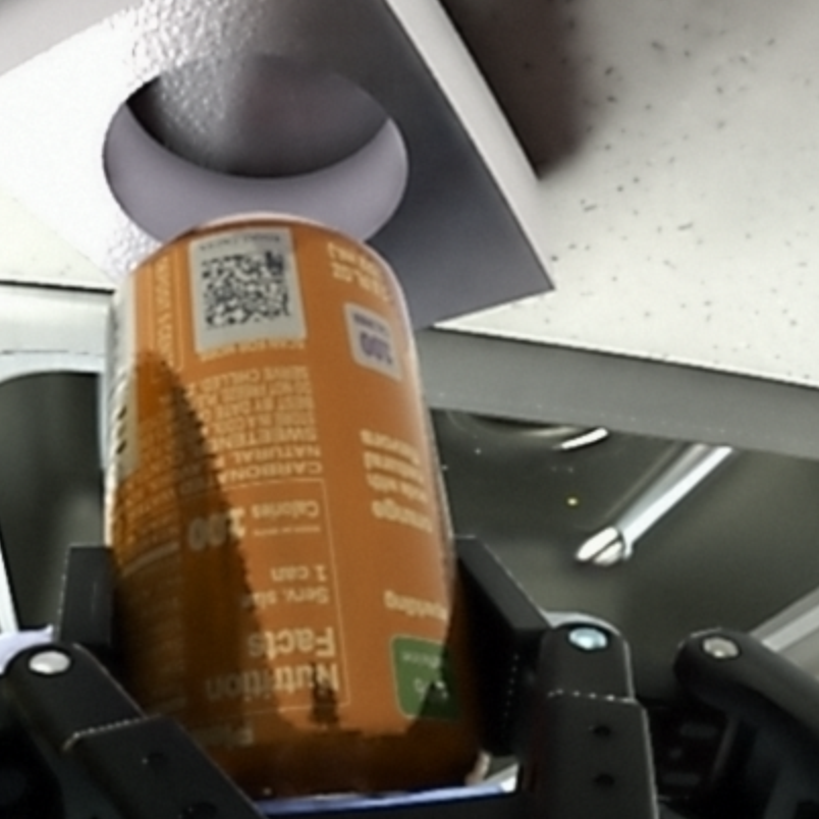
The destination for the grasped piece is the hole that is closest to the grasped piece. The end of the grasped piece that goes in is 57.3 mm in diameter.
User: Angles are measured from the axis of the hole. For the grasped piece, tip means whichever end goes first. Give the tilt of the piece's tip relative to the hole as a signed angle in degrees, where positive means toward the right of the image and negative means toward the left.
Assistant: -8°

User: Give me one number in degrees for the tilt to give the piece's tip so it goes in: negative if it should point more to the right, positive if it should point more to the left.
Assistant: -8°

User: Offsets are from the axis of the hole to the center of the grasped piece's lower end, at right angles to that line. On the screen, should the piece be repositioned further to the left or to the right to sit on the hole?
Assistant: It should be repositioned further to the left.

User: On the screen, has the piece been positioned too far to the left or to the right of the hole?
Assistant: It has been positioned too far to the right.

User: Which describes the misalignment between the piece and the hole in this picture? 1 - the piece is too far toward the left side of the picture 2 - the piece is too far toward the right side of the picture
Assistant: 2

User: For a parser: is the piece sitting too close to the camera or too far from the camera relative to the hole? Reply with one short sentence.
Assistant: It is too far from the camera.

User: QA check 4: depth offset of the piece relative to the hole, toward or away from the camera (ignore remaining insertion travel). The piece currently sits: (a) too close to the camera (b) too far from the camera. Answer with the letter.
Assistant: b

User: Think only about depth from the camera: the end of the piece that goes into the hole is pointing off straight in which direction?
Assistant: Away from the camera
